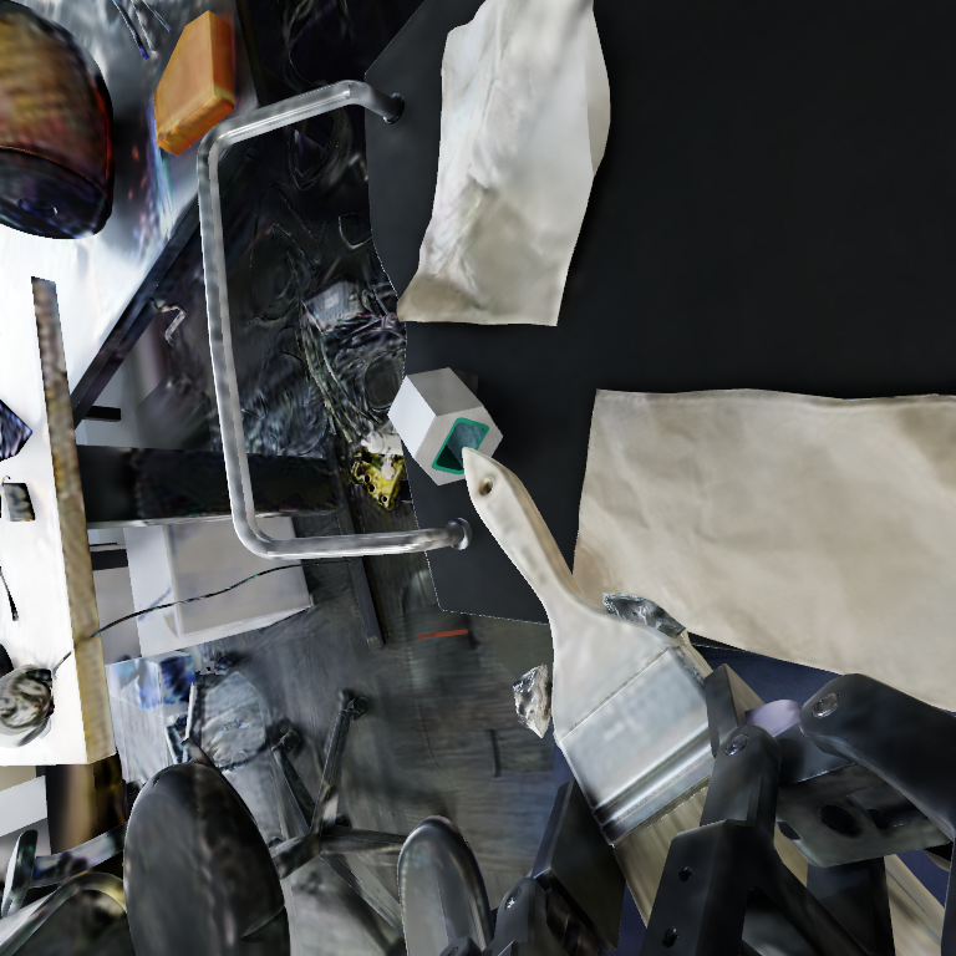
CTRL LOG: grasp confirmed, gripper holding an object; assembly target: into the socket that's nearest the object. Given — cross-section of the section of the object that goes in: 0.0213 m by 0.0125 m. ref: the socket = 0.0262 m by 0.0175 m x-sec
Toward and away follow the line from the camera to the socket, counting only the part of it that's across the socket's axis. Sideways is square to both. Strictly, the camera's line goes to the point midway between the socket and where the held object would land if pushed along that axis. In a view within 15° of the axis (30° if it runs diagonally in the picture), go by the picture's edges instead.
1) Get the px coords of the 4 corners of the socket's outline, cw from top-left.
[458, 421], [486, 429], [462, 471], [434, 465]
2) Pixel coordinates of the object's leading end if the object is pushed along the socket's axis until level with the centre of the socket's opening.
[461, 438]
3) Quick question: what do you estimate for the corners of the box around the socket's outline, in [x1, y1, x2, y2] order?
[434, 421, 486, 471]
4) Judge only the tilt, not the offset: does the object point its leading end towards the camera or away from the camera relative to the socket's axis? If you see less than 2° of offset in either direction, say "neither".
neither
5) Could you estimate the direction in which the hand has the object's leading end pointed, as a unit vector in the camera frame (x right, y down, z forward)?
[-0.38, -0.61, 0.69]
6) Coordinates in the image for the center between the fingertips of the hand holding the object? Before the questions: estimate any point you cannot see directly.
[665, 750]
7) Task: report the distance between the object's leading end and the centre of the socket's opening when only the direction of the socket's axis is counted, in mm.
12.1 mm
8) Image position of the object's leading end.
[471, 451]
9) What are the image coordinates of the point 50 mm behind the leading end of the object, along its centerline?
[516, 522]
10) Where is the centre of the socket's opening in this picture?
[460, 447]
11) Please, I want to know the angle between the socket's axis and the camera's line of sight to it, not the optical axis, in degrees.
41.2°
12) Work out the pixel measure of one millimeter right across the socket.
2.0
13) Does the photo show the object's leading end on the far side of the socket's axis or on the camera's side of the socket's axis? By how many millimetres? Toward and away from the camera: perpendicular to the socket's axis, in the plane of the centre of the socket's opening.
camera's side, 4.2 mm
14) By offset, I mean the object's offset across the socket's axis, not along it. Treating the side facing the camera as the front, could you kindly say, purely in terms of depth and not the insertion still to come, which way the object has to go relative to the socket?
Toward the back
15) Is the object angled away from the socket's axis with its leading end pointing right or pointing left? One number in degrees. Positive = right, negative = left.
3.4
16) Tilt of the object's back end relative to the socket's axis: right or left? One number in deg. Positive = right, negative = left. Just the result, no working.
-3.4
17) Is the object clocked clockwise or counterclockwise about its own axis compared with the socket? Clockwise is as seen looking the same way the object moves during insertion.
clockwise
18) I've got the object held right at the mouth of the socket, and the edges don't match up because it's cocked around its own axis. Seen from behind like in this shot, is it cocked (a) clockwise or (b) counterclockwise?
a
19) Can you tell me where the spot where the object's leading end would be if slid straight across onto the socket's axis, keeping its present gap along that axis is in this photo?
[470, 460]
